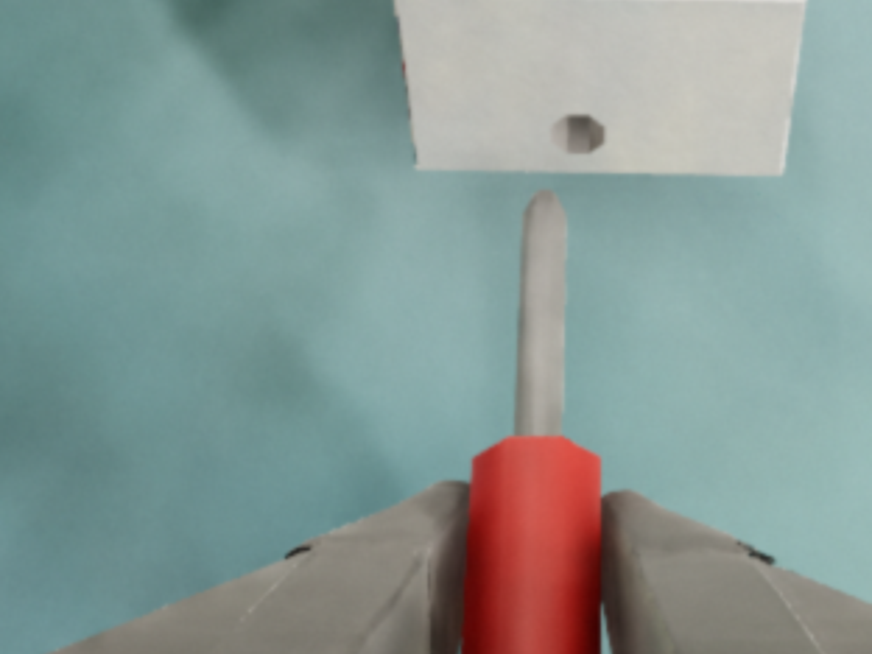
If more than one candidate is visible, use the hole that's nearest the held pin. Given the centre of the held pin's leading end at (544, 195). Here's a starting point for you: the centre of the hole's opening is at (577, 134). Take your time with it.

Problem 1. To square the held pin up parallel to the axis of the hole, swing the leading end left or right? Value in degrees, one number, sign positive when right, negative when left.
1
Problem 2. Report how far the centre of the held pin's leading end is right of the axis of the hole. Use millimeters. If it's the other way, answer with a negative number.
-4
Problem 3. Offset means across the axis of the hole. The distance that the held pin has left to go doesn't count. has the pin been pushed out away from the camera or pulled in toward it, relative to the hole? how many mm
pushed out away from the camera, 3 mm
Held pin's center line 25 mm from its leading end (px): (540, 367)
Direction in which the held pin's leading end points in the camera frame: [-0.02, -0.80, 0.60]
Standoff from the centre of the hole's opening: 7 mm
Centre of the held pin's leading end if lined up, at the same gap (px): (576, 179)
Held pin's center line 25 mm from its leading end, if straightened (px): (536, 368)
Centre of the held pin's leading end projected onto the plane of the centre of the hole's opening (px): (547, 150)
